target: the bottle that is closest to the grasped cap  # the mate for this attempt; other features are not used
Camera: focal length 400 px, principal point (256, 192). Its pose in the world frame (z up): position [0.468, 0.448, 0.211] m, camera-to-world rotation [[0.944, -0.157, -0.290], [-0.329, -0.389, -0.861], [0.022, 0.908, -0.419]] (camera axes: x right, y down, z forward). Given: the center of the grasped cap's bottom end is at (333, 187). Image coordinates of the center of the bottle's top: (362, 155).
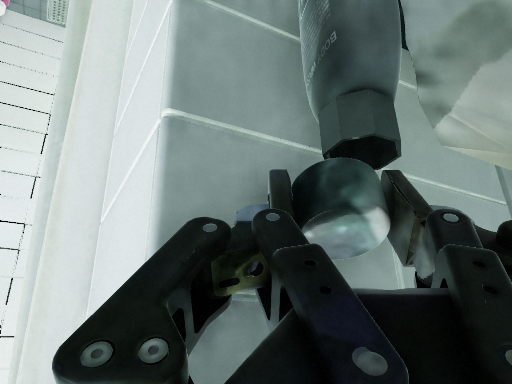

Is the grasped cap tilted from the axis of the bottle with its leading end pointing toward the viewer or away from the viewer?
Away
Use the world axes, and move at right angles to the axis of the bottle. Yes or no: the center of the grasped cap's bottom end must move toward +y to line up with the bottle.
Yes
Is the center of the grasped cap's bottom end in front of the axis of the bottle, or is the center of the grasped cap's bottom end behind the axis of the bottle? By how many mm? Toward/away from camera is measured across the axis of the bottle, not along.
7 mm behind
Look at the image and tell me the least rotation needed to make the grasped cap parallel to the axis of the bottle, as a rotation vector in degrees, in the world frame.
[16, -5, 0]
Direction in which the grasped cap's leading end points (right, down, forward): [-0.01, -0.75, 0.66]
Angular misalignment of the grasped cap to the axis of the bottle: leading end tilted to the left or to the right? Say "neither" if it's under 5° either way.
neither
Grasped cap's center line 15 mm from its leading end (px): (339, 217)
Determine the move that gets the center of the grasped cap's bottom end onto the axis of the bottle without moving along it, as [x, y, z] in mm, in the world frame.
[13.3, 5.9, 0.0]
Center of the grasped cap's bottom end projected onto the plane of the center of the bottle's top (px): (331, 168)
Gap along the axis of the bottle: 9 mm
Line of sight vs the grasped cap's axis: 49°
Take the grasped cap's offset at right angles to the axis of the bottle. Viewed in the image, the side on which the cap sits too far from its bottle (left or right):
Left
